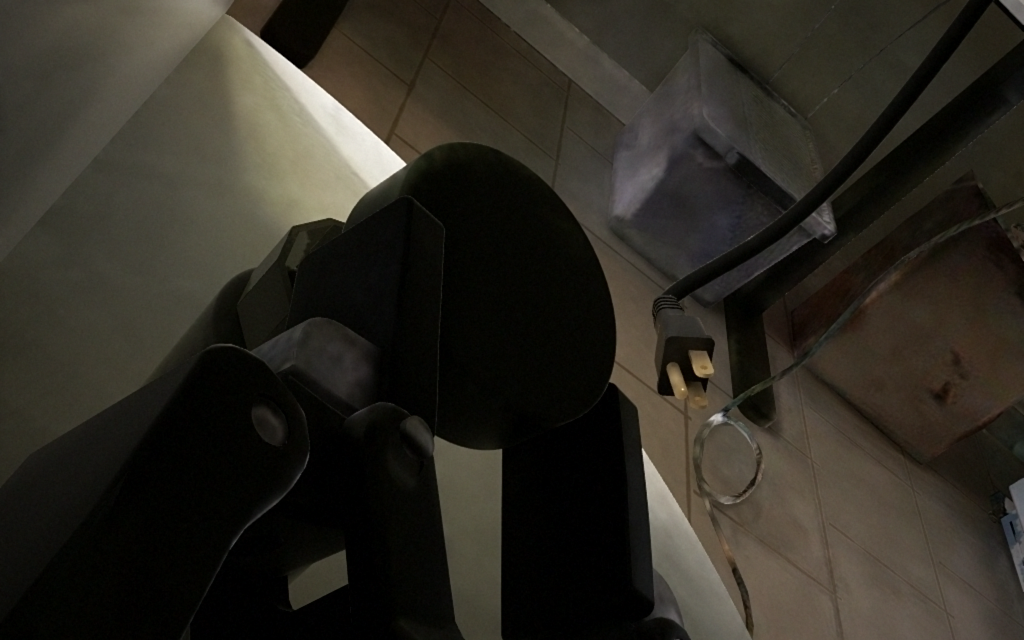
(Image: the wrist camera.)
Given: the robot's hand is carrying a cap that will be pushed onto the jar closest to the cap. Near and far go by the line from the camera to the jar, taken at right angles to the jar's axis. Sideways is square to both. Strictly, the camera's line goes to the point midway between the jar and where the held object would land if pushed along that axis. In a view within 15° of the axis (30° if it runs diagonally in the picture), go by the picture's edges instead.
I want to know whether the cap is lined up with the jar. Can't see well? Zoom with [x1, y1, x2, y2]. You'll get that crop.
[200, 160, 650, 610]
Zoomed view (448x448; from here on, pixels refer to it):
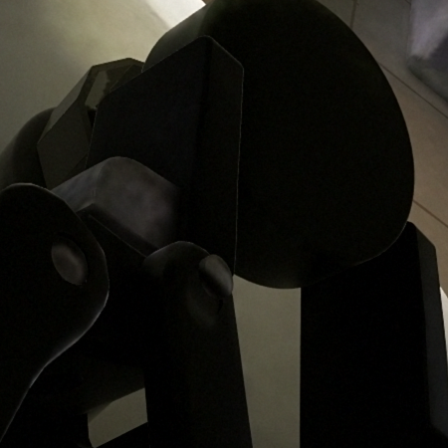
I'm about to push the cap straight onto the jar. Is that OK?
No. Swing the cap's back end 11° to the left and 12° away from the viewer, pivoting on its lower end. Shift the cap 0.0078 m to the left and 0.0028 m away from the viewer. Then guide it straight on.
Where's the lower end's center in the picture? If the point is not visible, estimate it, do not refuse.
(250, 152)
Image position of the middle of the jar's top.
(181, 150)
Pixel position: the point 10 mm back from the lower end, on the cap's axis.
(295, 127)
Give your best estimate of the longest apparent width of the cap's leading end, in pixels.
291 px
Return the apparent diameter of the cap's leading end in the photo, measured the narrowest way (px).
187 px
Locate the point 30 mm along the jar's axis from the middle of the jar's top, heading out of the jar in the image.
(301, 26)
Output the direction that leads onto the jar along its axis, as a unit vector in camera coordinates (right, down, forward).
[-0.64, 0.60, 0.48]
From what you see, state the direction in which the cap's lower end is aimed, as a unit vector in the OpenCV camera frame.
[-0.69, 0.36, 0.63]
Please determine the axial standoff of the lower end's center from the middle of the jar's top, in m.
0.0104 m
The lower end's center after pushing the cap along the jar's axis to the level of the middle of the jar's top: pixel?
(210, 192)
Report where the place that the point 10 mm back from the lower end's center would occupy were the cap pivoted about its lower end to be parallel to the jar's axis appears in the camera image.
(291, 111)
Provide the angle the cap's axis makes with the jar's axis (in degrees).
17°
